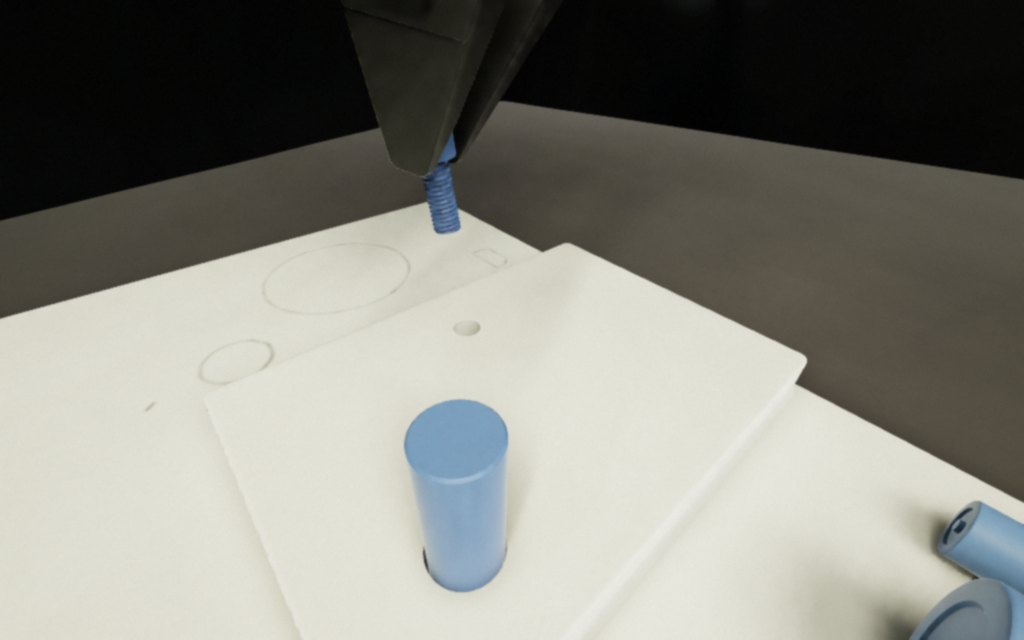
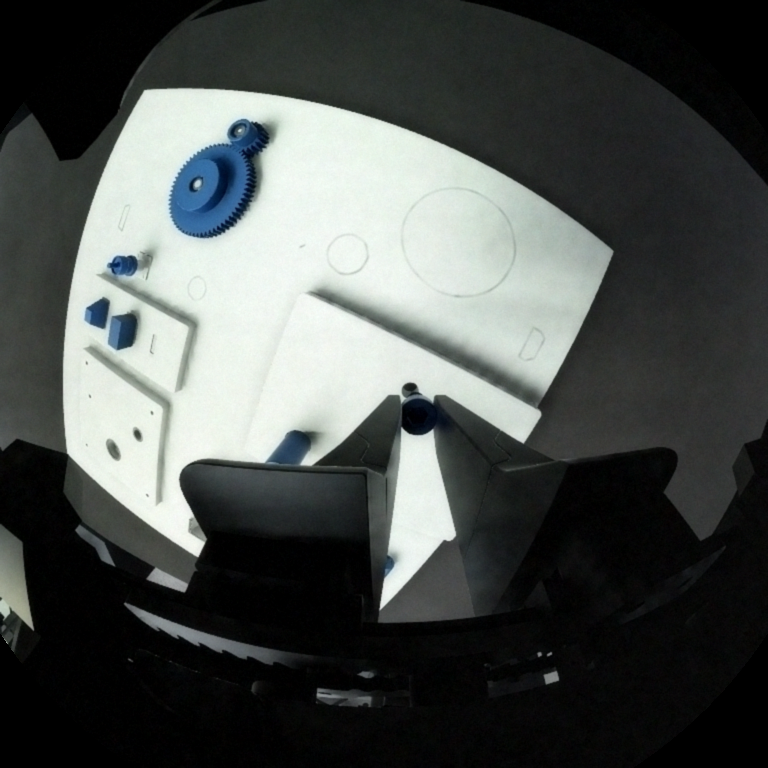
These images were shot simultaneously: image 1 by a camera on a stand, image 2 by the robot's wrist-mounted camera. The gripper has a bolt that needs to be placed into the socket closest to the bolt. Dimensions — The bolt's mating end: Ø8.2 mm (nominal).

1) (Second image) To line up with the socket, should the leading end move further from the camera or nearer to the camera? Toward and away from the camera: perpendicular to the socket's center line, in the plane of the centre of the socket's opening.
further
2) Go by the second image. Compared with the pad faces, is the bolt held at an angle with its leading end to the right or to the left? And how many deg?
4 degrees right
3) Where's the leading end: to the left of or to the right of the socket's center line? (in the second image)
right
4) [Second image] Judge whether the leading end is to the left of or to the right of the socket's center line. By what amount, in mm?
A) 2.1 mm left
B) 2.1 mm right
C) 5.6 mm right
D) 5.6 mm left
B
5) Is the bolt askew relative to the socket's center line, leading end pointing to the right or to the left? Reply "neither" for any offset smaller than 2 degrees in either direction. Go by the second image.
neither
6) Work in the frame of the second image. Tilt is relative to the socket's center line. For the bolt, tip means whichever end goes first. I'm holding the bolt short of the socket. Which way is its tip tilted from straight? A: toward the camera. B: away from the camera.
B
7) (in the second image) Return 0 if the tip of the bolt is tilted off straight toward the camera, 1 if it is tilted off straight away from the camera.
1
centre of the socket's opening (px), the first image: (466, 327)
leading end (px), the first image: (447, 228)
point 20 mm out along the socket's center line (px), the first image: (464, 276)
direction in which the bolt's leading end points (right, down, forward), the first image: [0.11, 0.83, 0.55]
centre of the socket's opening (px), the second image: (410, 390)
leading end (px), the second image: (415, 401)
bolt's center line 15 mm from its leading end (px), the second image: (416, 409)
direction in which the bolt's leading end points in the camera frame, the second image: [0.07, -0.13, 0.99]
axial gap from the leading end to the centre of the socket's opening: 34.2 mm
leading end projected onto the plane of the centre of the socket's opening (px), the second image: (413, 380)
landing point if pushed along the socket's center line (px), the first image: (454, 320)
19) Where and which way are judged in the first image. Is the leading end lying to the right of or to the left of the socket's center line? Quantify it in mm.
4.2 mm left
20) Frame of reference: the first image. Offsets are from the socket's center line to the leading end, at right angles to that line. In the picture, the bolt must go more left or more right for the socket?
More right
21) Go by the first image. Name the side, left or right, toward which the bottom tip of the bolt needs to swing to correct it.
left
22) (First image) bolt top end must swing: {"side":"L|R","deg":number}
{"side":"R","deg":7}
